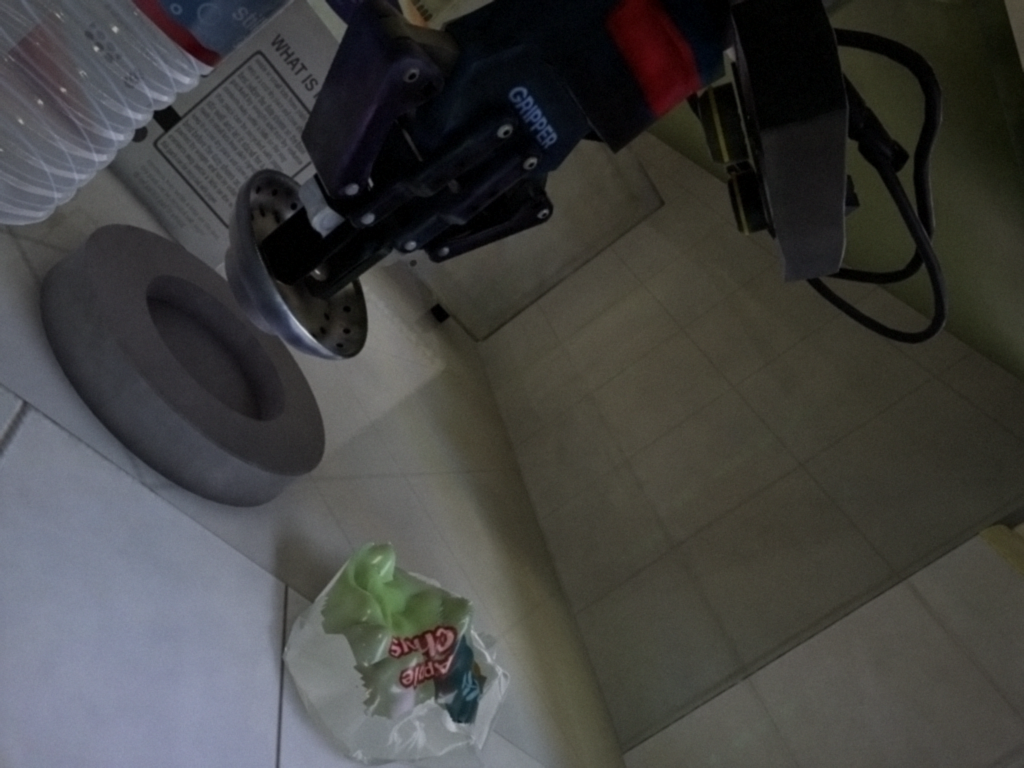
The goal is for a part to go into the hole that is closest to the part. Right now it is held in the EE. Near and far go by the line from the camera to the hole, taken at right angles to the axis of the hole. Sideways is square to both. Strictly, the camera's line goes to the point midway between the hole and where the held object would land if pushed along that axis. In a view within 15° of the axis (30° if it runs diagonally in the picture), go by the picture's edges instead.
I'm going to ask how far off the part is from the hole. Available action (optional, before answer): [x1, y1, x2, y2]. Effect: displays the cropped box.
[60, 210, 350, 500]
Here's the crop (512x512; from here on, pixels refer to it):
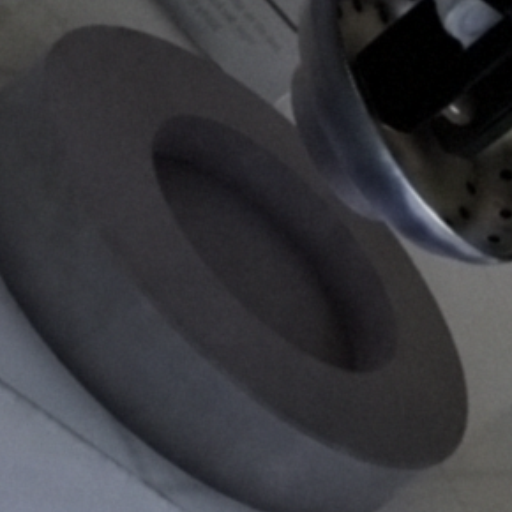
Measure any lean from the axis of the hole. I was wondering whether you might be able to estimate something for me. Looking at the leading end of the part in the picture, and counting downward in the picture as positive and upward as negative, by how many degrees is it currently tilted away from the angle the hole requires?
-12°
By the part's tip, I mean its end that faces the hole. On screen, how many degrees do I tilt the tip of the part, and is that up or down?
12°, down
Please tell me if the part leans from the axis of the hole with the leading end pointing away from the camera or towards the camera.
away
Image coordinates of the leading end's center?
x=349, y=140
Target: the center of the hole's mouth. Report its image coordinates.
x=283, y=243
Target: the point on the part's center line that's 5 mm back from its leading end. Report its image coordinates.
x=367, y=131
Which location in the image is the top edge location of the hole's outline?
x=168, y=118
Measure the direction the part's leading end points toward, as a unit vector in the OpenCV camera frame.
[-0.91, 0.35, 0.24]
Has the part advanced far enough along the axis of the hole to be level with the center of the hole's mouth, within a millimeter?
no
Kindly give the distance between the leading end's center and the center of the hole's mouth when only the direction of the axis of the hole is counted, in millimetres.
27.5 mm
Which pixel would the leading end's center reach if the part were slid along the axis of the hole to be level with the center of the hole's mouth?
x=259, y=212
